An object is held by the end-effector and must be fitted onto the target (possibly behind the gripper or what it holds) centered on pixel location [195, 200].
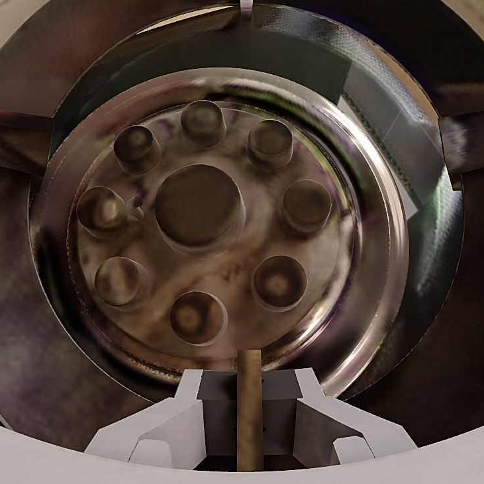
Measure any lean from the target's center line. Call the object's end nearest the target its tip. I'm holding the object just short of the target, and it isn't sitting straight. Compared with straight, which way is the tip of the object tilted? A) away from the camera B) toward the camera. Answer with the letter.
A
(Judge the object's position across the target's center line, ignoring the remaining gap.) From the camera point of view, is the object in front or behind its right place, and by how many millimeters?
In front, 5.0 mm
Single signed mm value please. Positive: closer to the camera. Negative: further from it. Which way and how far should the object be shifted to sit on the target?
-5.0
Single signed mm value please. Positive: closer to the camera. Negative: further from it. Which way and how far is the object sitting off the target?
5.0
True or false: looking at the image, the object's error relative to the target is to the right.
True
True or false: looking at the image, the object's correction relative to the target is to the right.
False
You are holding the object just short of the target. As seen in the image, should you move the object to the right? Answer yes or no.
No
